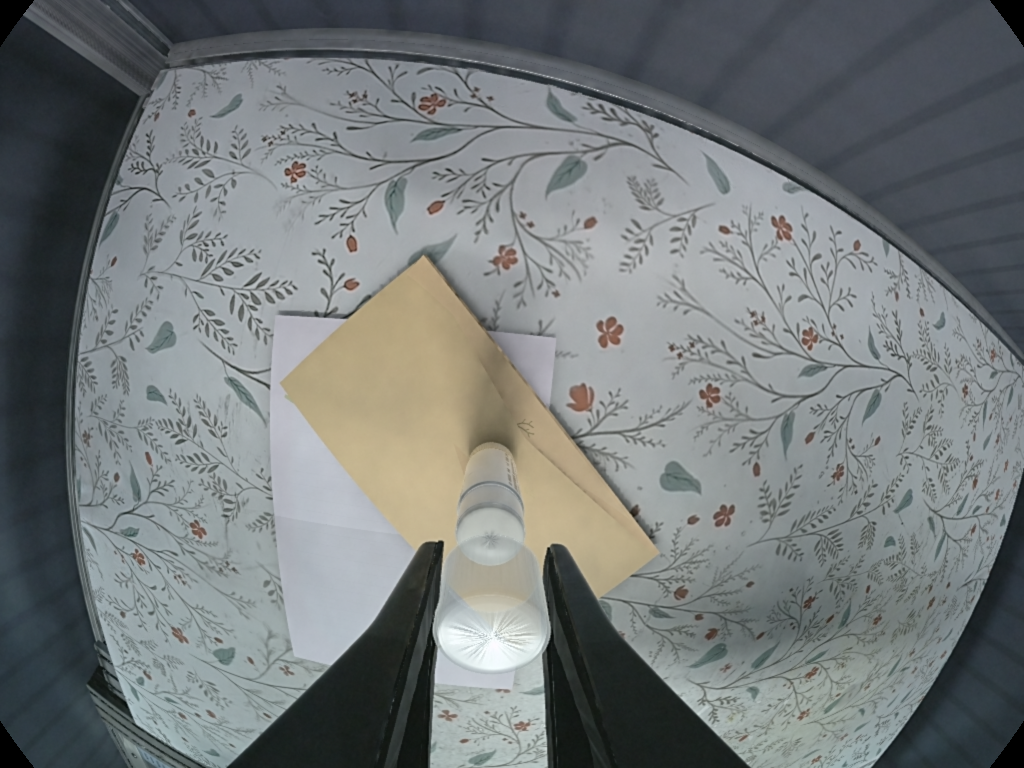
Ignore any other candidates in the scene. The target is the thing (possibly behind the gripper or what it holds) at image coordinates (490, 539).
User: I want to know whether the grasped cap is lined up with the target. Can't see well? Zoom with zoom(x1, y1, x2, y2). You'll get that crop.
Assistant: zoom(420, 490, 610, 680)
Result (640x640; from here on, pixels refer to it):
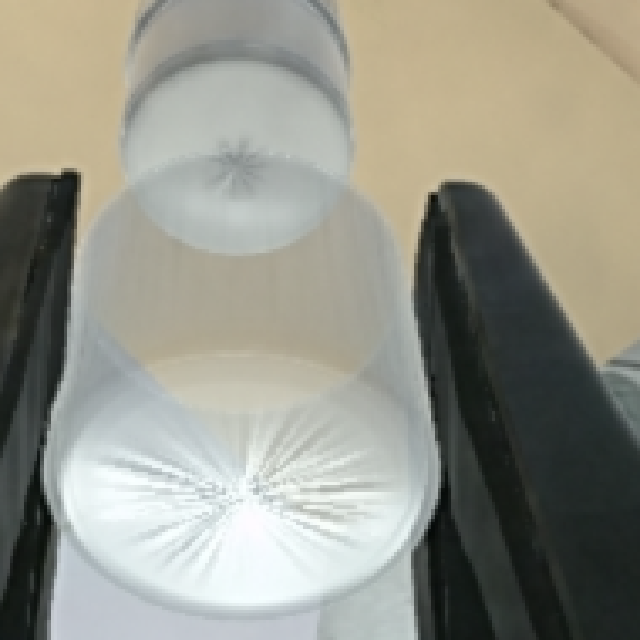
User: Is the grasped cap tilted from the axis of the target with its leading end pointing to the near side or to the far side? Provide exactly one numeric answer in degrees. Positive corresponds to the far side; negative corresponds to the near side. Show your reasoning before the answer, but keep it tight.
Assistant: If it were straight, the grasped cap would be seen about 31° from end-on
It's seen about 33° from end-on
Its rear end leans 33 - 31 = 2° to the far side, so its leading end points to the near side
=> -2
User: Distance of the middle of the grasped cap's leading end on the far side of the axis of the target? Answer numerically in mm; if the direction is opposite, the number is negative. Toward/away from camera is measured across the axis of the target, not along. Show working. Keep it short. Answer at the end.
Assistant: Leading end at [241, 290], target at [236, 166]
Gap along the axis ≈ 27.3 mm
Pushed straight on, it lands at [241, 147]
Its miss has a component of 19.3 px to the near side
Scale that way ≈ 9.22 px/mm
Offset = 19.3 / 9.22 = 2.1 mm
=> -2.1
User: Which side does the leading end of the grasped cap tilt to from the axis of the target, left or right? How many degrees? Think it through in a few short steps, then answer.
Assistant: Leading end at [241, 290]
20 mm back along its center line: [241, 447]
If it were straight, that would be at [241, 438]
The difference has a component of 0.3 px right
At about 15.24 px/mm, that's 0.3 / 15.24 = 0.0 mm
Its rear end leans asin(0.0 / 20) = 0° that way
=> 0 degrees
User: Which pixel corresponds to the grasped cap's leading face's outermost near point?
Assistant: [242, 146]
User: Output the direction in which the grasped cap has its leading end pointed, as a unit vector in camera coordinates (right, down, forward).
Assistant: [-0.04, -0.12, 0.99]
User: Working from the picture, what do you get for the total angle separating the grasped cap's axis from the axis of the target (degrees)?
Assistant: 2 degrees
